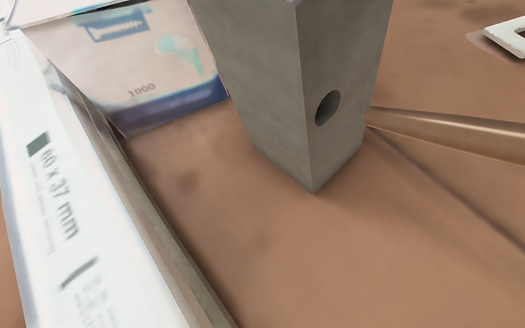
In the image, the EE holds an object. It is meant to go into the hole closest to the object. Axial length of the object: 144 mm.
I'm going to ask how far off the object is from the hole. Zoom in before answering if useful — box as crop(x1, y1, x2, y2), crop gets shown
crop(250, 0, 520, 270)
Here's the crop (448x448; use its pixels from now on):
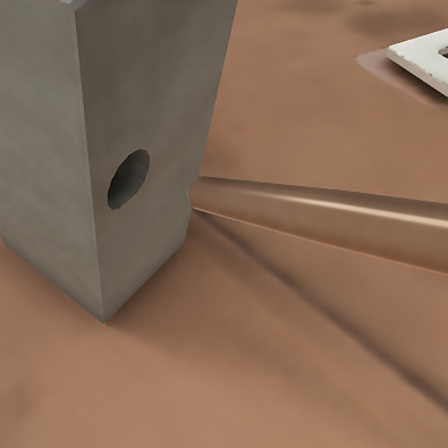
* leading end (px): (191, 191)
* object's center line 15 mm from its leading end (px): (284, 208)
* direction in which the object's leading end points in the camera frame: [-0.60, -0.32, 0.73]
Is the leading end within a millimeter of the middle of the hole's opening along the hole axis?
no
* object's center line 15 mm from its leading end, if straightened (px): (276, 233)
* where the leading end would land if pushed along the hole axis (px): (135, 162)
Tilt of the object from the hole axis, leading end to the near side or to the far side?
far side
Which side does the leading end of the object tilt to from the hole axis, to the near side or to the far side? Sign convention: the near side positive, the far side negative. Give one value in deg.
-12
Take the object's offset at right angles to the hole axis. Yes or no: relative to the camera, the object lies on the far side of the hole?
No
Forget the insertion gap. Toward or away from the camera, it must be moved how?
Away from the camera
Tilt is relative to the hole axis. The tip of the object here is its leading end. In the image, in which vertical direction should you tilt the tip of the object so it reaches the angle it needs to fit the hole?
Up
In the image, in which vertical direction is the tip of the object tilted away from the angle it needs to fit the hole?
Down
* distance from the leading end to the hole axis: 3.6 mm
